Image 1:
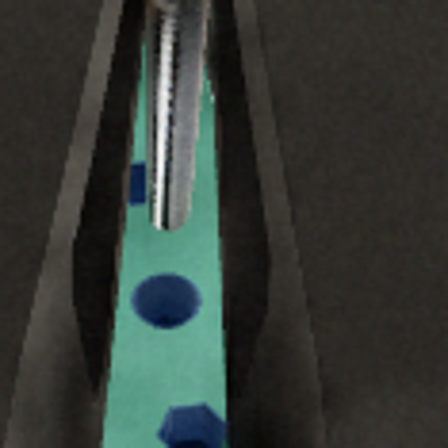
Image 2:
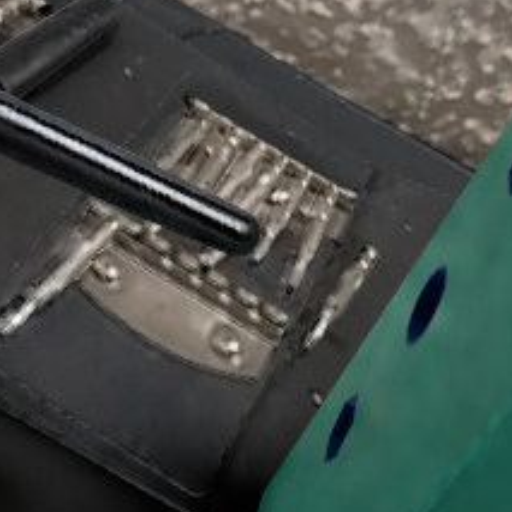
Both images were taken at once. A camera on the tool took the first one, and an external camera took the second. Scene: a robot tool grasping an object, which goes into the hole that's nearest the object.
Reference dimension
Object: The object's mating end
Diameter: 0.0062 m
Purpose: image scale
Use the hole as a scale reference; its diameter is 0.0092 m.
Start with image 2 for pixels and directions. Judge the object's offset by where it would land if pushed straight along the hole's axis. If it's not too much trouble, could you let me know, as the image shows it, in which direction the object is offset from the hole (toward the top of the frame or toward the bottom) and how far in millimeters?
Toward the bottom of the frame, 1.8 mm
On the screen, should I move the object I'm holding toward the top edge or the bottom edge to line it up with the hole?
top
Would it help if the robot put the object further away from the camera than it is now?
No
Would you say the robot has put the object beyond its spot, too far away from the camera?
Yes
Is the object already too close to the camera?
No
